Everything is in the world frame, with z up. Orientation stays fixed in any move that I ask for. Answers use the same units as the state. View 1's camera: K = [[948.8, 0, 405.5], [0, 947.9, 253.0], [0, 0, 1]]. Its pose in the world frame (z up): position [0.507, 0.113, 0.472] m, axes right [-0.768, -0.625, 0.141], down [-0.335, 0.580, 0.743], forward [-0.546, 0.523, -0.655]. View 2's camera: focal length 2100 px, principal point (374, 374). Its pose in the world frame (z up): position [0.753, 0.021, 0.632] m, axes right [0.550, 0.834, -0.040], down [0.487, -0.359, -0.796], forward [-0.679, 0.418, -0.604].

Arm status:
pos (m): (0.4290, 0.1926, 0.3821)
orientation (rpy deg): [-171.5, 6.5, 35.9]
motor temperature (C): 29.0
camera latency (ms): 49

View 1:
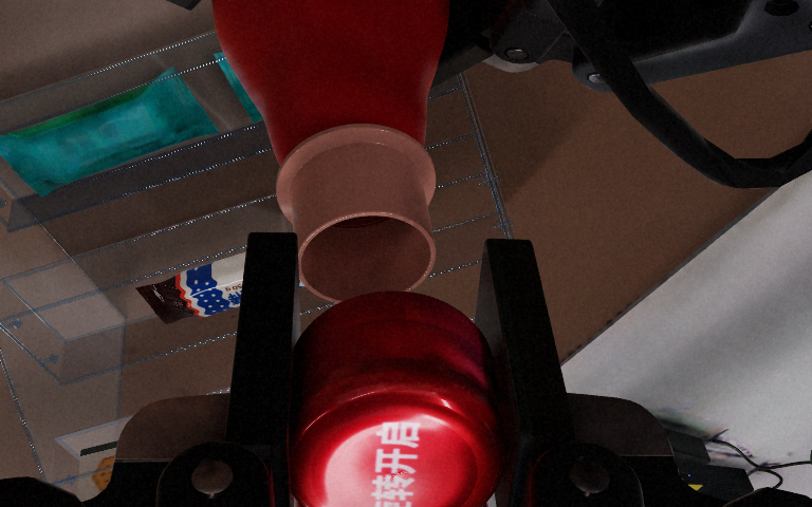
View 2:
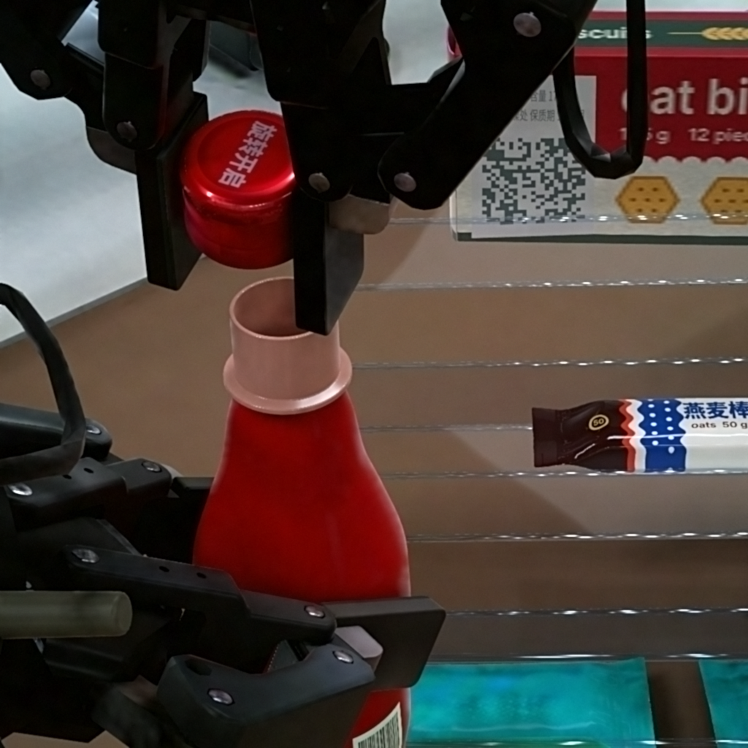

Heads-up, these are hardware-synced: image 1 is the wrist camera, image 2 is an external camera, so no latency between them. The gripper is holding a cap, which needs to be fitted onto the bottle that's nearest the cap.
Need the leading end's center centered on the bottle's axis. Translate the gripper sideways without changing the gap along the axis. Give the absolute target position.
(0.4224, 0.2014, 0.3821)
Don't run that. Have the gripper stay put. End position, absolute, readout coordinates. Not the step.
(0.4290, 0.1926, 0.3821)
